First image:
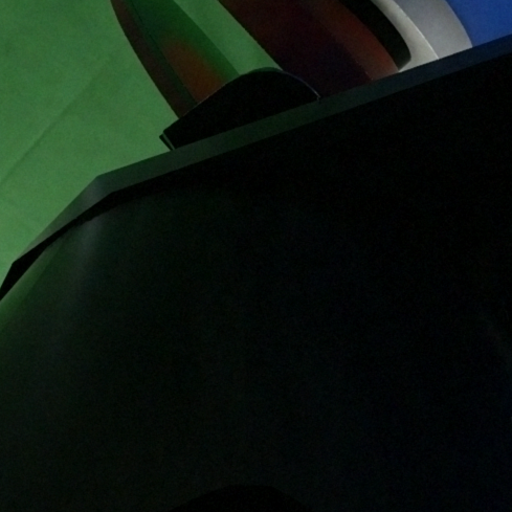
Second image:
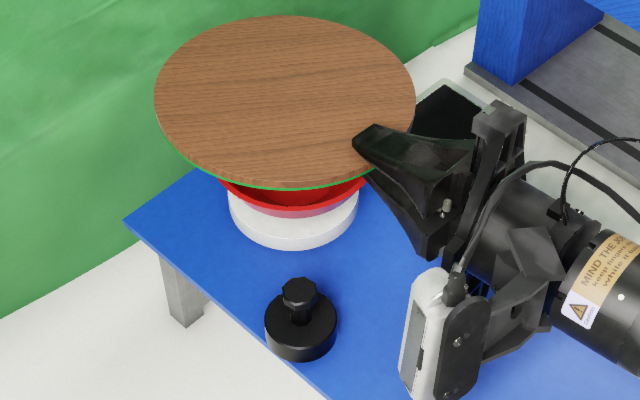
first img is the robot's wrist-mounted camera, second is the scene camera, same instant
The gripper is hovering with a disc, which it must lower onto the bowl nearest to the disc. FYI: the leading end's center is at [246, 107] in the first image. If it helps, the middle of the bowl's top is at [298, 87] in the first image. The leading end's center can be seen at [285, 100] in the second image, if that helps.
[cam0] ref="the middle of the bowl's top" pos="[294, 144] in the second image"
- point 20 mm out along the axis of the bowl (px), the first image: [264, 119]
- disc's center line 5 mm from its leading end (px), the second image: [285, 93]
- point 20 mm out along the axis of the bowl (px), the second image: [293, 121]
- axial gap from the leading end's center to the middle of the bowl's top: 2.39 cm
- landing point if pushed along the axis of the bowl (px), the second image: [286, 128]
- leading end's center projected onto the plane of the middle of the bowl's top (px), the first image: [284, 71]
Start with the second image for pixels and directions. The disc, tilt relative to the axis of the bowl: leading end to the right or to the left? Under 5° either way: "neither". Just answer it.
neither
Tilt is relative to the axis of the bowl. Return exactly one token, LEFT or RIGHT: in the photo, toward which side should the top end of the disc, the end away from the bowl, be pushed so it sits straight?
LEFT
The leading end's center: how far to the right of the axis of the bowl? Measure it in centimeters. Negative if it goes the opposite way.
-0.44
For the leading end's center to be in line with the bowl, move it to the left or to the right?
right
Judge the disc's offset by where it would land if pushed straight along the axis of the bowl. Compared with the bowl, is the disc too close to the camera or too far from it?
Too far
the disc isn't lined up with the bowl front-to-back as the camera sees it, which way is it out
back, away from the camera
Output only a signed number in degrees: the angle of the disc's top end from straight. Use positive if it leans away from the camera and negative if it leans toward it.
5
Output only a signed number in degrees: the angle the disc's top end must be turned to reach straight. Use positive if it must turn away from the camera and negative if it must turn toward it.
-5
